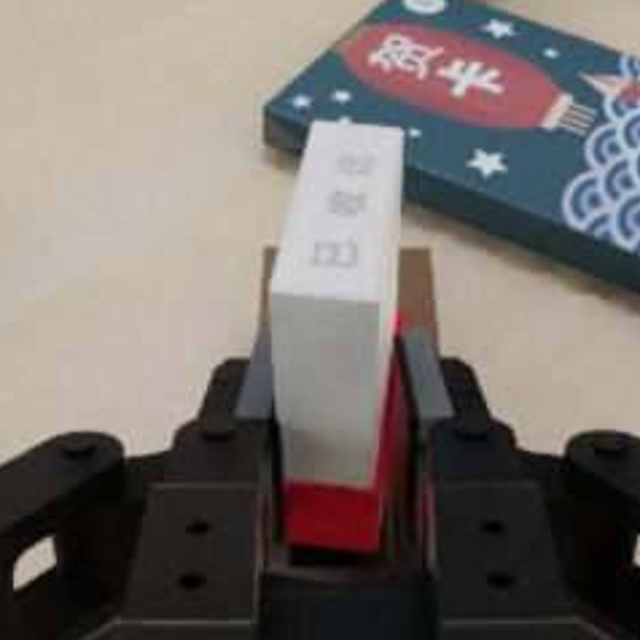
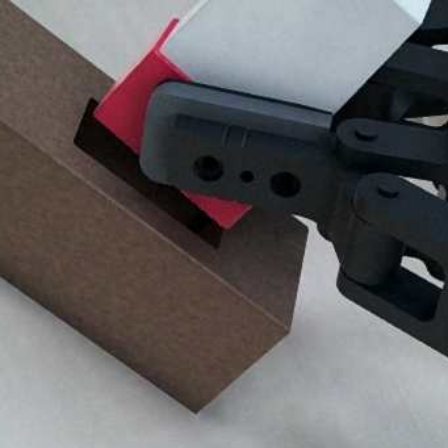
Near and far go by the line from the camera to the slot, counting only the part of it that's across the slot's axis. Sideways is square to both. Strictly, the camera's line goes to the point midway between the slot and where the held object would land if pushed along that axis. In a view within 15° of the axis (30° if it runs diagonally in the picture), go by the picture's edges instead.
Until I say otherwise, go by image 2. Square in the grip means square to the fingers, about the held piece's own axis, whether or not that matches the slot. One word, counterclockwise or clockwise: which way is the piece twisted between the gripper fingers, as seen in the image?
clockwise

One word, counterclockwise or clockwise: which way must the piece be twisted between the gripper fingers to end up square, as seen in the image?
counterclockwise

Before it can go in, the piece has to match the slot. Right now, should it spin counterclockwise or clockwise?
counterclockwise
